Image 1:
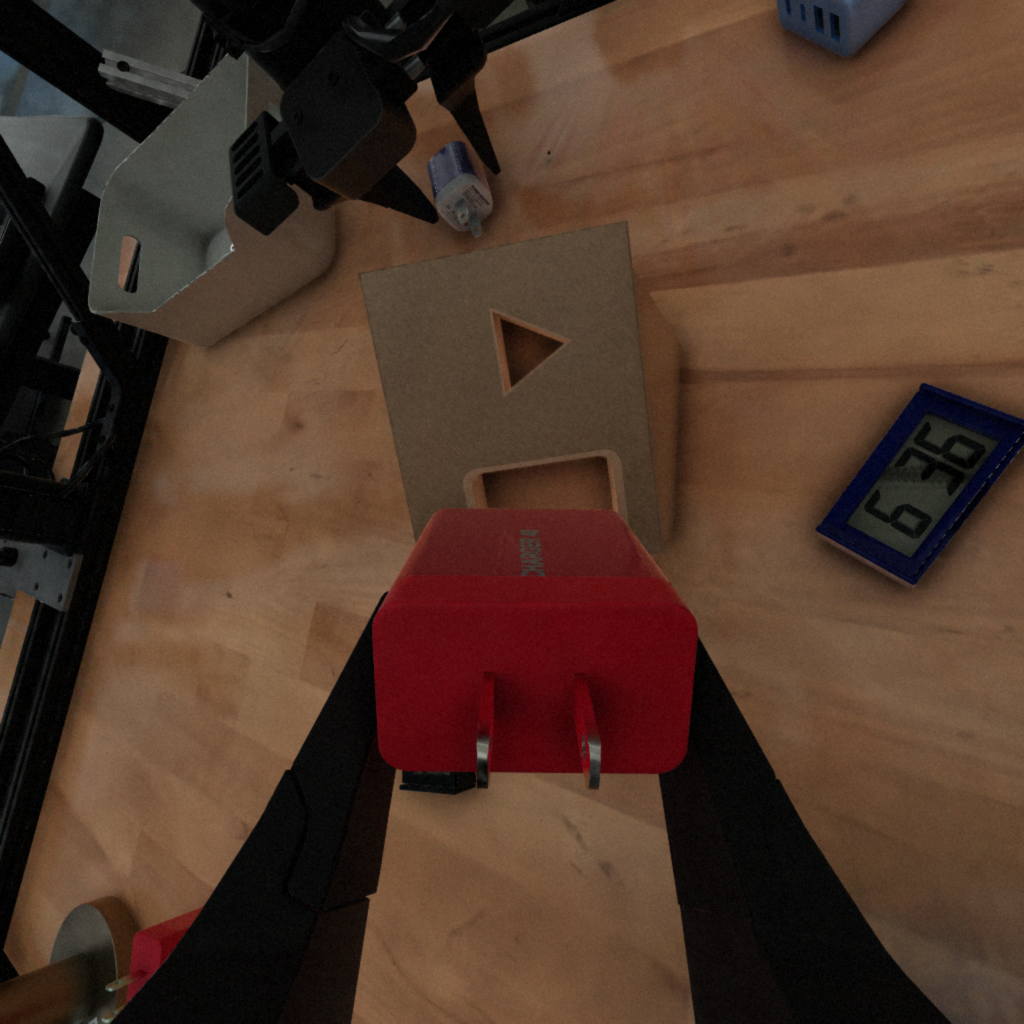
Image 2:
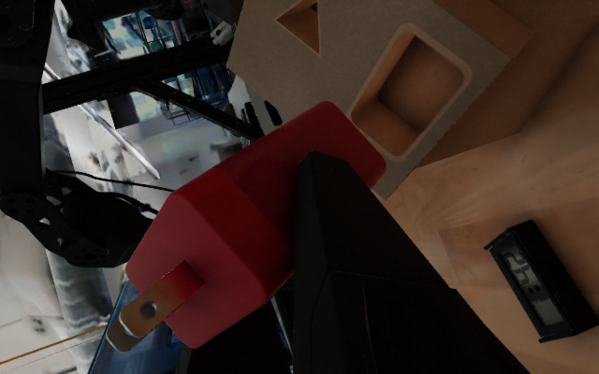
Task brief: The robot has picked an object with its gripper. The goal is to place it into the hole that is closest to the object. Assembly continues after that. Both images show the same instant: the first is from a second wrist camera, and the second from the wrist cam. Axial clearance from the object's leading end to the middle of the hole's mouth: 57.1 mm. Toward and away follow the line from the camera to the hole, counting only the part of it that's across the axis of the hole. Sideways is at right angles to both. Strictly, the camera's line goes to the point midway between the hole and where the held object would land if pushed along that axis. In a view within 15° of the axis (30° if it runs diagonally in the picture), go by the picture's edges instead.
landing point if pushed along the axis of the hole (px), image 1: (535, 505)
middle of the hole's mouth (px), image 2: (401, 99)
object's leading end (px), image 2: (316, 172)

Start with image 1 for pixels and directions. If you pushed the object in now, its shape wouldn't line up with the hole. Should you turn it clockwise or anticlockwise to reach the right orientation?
Turn it anticlockwise.

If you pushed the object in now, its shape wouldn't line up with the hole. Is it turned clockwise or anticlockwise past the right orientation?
It's turned clockwise past it.
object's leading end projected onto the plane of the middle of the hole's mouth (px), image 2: (395, 104)
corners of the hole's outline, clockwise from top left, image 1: (469, 475), (611, 453), (621, 538), (484, 556)

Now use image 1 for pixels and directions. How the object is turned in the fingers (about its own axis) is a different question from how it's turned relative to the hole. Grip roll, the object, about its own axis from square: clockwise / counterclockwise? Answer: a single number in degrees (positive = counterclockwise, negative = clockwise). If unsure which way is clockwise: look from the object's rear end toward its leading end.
1

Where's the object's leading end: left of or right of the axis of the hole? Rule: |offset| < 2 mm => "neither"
left
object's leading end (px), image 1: (526, 563)

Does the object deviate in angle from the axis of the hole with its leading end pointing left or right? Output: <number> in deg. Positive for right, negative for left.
-4
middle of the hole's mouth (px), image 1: (545, 506)
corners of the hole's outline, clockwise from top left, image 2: (404, 26), (469, 75), (398, 160), (347, 118)
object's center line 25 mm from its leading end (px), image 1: (528, 606)
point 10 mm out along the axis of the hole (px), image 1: (545, 514)

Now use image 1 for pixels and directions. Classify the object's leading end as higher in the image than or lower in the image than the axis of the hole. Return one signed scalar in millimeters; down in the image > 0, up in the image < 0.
-0.2
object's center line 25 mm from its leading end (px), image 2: (267, 213)
